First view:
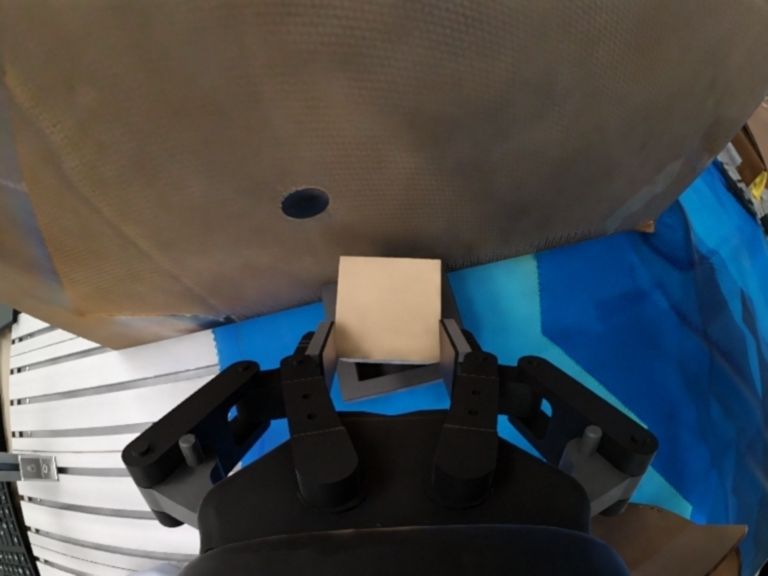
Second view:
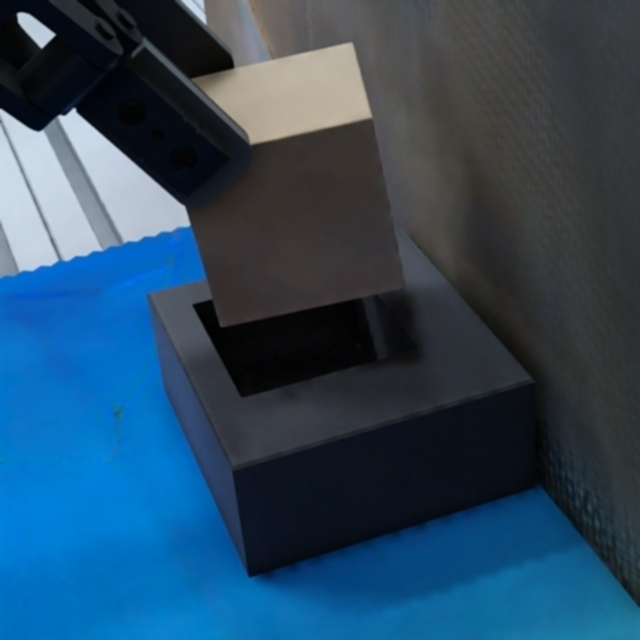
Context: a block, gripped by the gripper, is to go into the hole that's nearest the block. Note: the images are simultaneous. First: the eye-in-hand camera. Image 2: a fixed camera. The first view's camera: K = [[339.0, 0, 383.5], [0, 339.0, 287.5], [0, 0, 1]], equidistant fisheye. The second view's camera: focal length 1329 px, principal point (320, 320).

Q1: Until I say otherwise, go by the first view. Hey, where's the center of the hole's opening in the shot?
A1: (387, 336)
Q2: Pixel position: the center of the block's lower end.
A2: (388, 322)
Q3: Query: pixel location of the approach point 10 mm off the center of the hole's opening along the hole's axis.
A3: (387, 332)
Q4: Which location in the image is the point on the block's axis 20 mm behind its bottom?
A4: (388, 317)
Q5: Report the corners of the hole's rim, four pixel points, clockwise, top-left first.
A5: (343, 309), (414, 293), (434, 363), (358, 381)
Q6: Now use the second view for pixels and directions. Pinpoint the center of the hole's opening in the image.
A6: (300, 325)
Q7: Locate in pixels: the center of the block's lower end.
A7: (307, 260)
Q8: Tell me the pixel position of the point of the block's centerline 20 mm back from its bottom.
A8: (291, 196)
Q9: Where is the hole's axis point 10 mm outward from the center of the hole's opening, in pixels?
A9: (297, 295)
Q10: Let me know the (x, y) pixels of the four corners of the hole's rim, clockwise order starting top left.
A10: (191, 304), (352, 262), (418, 348), (241, 398)
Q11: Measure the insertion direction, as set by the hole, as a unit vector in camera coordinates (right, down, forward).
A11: [0.08, 0.83, 0.55]
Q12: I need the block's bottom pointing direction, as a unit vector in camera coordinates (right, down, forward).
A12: [0.20, 0.81, 0.54]
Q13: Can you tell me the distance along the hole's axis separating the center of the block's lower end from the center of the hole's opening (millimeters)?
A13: 20.6
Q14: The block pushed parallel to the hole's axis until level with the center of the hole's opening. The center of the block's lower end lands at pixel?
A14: (313, 323)
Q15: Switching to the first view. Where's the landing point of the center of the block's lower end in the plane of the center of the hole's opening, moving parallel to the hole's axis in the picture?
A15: (387, 330)
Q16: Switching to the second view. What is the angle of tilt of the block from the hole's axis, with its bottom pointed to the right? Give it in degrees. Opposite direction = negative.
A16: 7
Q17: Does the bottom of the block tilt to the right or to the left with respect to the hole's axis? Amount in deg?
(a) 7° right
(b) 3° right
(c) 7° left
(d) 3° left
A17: a
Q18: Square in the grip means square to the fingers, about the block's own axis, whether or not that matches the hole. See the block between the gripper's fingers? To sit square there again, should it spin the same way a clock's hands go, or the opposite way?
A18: It should spin the opposite way to a clock's hands, by 3°.
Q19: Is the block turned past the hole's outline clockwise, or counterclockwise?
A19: clockwise
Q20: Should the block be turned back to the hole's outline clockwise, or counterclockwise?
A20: counterclockwise
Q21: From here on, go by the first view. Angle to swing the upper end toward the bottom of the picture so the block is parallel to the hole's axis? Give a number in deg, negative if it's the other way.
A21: -7
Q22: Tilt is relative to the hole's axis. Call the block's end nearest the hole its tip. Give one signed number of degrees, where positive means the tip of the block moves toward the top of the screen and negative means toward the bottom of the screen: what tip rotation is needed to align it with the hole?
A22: -7
